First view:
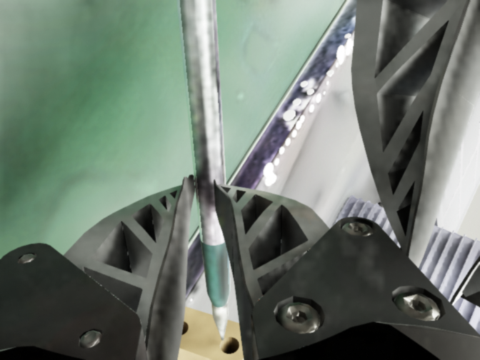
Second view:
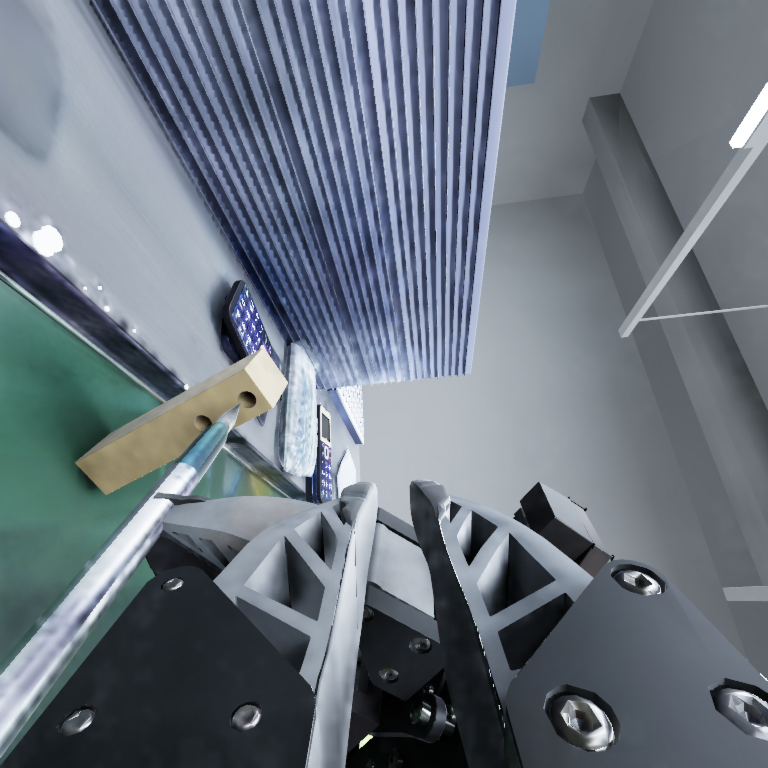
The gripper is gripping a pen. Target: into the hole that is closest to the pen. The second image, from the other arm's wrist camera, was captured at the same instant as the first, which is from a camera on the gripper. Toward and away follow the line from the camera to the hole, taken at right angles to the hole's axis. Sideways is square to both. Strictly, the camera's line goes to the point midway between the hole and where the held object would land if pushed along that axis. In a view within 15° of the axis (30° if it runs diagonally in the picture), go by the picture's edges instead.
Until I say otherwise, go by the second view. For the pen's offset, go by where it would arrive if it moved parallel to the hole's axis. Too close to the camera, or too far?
Too far.
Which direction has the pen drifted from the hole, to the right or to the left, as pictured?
It has drifted to the left.
